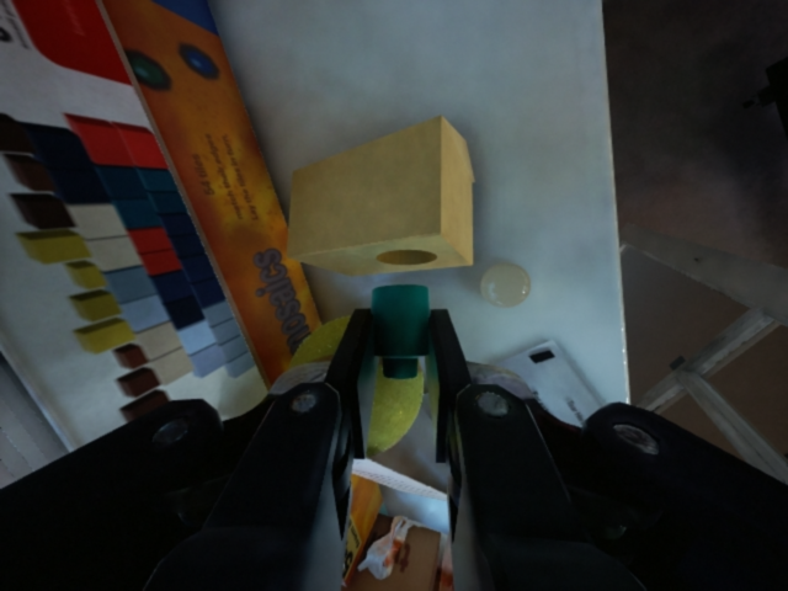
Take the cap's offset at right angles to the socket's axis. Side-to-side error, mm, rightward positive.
-1.8 mm
